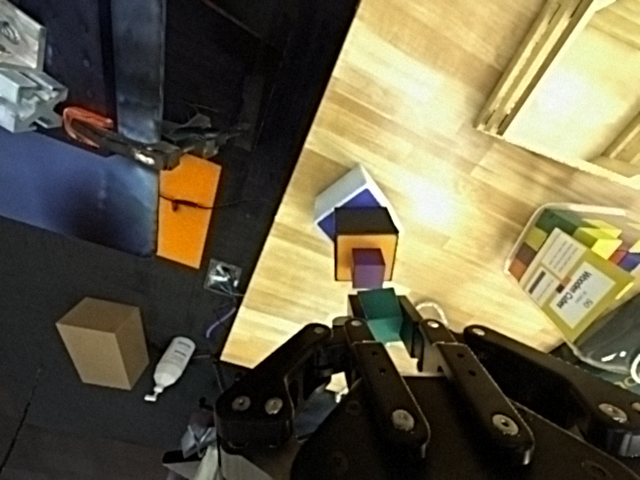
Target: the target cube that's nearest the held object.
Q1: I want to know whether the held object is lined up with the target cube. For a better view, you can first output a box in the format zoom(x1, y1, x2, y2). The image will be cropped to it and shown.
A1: zoom(290, 220, 410, 340)
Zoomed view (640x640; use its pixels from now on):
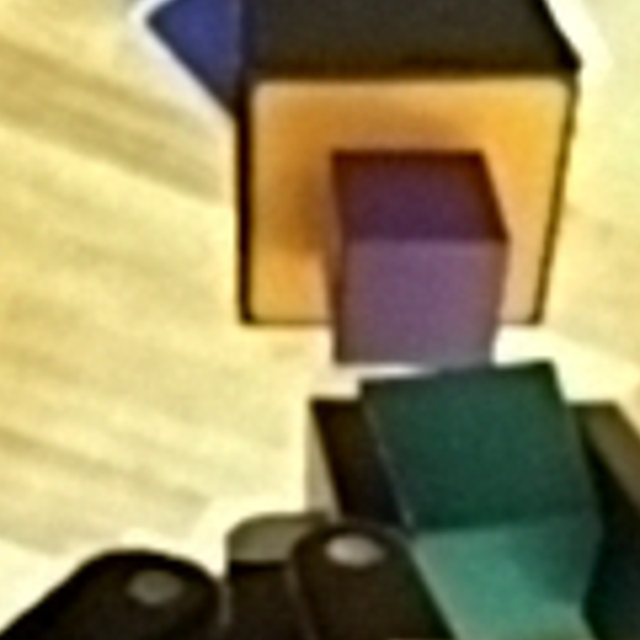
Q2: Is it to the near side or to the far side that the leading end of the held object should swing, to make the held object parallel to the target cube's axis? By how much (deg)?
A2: Far side, 3°
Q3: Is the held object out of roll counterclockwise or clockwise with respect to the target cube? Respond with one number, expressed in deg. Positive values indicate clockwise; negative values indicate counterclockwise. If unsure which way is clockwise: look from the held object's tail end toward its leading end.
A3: -10
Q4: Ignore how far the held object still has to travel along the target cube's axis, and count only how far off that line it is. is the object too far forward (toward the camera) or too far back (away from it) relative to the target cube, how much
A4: too far forward, 1.8 mm
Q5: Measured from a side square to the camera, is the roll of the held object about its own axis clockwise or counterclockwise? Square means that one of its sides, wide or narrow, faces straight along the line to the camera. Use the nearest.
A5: Clockwise
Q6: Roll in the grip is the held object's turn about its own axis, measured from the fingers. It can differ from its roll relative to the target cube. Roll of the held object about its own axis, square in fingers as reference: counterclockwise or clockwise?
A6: Counterclockwise
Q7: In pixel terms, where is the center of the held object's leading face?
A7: [459, 430]
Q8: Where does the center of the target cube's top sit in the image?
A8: [420, 308]
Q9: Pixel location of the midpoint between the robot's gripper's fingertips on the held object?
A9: [458, 469]
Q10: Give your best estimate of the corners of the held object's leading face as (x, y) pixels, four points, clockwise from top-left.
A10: [354, 374], [555, 352], [558, 482], [373, 500]
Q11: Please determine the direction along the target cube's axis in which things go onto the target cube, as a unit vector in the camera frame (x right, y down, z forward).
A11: [0.04, -0.53, 0.85]
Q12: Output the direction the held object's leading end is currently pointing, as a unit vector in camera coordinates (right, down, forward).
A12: [0.03, -0.57, 0.82]
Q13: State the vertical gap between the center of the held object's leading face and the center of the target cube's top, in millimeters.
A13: 26.9 mm
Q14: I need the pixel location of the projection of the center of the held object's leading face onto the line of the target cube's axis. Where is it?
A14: [447, 442]
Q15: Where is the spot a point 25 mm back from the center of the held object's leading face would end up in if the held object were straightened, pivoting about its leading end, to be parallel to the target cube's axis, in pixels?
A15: [493, 588]
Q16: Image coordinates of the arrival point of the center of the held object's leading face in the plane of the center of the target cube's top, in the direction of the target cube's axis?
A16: [431, 297]
